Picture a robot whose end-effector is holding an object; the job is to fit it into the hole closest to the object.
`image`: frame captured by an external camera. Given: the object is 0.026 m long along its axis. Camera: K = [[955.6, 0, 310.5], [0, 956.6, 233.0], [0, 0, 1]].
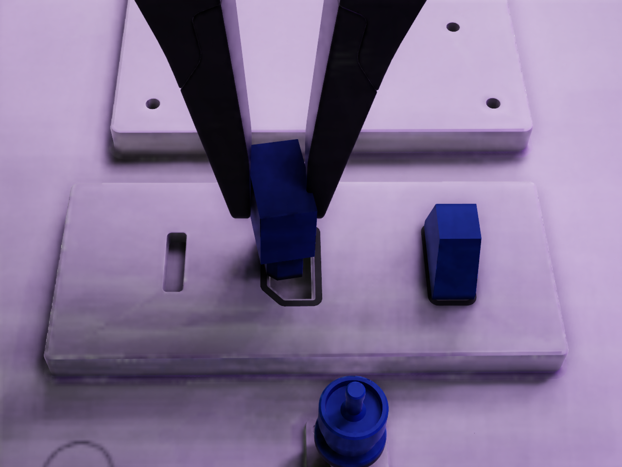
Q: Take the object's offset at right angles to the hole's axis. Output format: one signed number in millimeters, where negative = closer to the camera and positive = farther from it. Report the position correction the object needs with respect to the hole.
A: -3.2
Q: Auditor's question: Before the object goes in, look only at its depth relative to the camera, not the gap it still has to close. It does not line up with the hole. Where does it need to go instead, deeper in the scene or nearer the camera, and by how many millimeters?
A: Nearer the camera, 3.2 mm
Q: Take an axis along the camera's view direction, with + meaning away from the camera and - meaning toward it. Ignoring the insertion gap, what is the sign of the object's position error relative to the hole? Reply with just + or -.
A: +
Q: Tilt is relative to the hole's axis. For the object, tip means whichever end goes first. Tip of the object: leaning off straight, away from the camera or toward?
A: Toward
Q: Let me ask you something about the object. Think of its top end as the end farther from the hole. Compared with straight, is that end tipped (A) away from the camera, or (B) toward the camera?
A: A
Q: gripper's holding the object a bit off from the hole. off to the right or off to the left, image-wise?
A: to the left
